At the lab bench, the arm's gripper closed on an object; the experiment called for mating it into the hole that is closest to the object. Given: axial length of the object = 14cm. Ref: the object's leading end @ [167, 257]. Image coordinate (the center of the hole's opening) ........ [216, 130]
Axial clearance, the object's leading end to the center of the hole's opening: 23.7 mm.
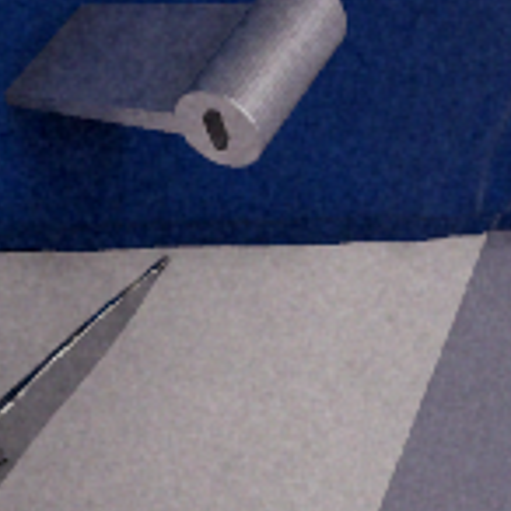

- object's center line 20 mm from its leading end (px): [93, 337]
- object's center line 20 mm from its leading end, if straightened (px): [104, 345]
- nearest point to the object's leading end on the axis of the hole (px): [144, 227]
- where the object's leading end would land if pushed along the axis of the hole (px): [236, 162]
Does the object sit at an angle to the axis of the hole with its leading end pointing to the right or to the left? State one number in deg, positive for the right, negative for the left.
6
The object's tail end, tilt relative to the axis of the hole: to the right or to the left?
left
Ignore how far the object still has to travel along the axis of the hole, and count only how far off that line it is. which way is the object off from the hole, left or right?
right
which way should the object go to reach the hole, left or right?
left
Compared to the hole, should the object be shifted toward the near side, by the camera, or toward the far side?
Toward the near side, 4.4 mm.
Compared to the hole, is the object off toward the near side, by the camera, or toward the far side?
Toward the far side, 4.4 mm.
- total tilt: 7 degrees
